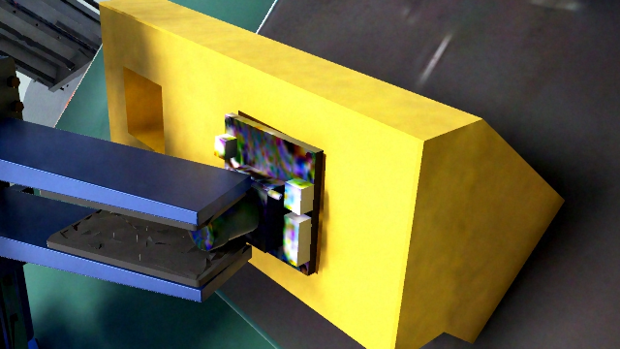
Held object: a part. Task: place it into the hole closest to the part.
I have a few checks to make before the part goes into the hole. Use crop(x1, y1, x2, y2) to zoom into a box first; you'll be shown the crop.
crop(160, 70, 430, 340)
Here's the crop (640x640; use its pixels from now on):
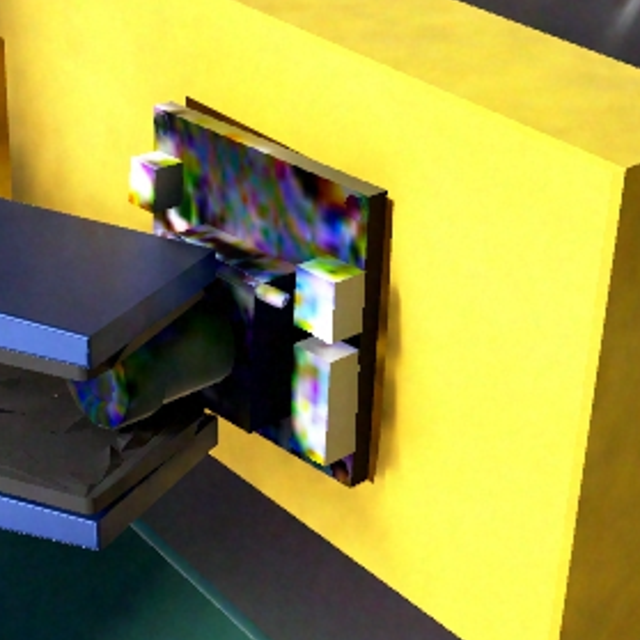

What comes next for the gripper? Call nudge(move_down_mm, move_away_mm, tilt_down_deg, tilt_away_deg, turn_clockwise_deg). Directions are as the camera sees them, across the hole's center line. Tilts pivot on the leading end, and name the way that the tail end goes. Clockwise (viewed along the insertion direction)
nudge(0.5, 0.2, 0, 4, 2)

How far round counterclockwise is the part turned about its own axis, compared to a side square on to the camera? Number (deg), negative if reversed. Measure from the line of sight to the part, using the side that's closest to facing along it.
-33

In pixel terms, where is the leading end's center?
(267, 286)

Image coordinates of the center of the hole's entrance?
(279, 286)

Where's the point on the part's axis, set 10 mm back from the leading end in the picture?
(205, 308)

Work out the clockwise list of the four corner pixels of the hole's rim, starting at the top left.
(185, 94), (396, 201), (376, 486), (184, 355)

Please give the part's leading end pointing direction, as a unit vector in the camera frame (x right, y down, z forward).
[0.70, -0.25, 0.66]

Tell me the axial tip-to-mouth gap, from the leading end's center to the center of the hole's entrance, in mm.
1.7 mm

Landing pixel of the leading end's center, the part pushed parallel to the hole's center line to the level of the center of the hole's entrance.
(278, 282)

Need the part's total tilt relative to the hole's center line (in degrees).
4°
